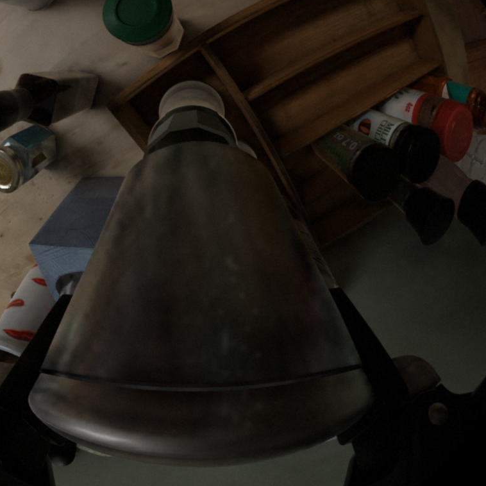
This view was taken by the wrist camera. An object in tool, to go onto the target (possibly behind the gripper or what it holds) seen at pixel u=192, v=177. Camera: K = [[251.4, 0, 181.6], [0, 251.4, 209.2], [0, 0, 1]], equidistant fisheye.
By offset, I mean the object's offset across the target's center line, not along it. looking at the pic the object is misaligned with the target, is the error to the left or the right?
to the right
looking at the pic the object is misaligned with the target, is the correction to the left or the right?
to the left
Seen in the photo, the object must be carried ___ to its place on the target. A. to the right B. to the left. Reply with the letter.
B
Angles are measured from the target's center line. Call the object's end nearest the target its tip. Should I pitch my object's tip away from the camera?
Yes.
